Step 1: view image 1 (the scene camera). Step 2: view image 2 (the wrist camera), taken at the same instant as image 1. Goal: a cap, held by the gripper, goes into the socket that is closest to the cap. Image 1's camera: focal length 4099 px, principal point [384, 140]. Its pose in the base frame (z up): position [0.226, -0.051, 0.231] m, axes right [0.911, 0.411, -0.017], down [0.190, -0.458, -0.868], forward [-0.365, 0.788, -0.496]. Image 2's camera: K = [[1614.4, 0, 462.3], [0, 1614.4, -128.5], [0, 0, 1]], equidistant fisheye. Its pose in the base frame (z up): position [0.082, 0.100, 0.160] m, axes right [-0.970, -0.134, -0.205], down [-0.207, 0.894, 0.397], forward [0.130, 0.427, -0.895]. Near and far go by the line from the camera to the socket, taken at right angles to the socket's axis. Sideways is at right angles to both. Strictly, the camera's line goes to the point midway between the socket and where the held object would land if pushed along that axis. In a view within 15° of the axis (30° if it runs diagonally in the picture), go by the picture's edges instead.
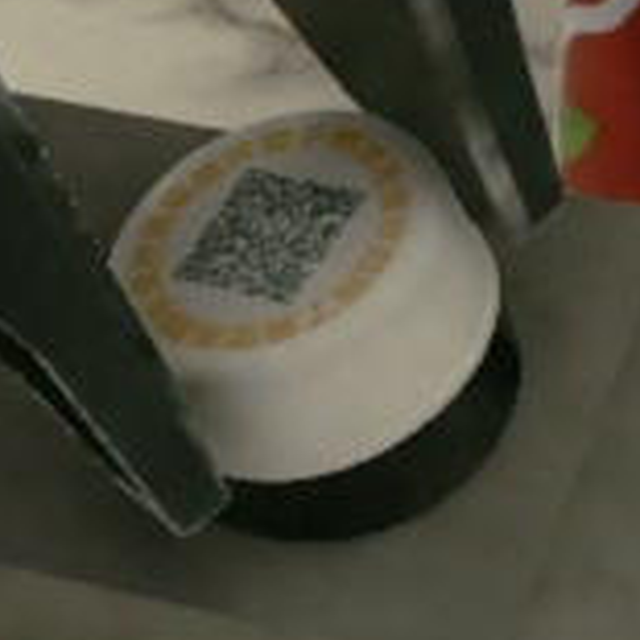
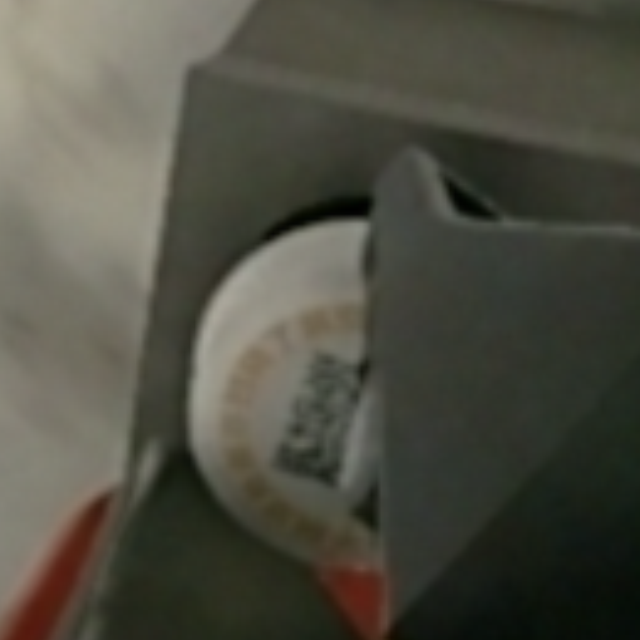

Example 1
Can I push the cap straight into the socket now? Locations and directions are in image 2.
Not yet. Tilt the cap's rear end 11° left, pivoting on its leading end. Then guide it straight in.
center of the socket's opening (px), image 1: [334, 382]
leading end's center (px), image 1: [323, 336]
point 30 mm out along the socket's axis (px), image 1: [256, 164]
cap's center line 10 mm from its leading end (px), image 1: [280, 256]
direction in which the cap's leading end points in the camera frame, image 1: [0.34, 0.68, 0.66]
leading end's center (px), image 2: [360, 374]
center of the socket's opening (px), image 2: [374, 351]
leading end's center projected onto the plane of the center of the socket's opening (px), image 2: [371, 355]
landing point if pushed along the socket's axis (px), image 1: [338, 378]
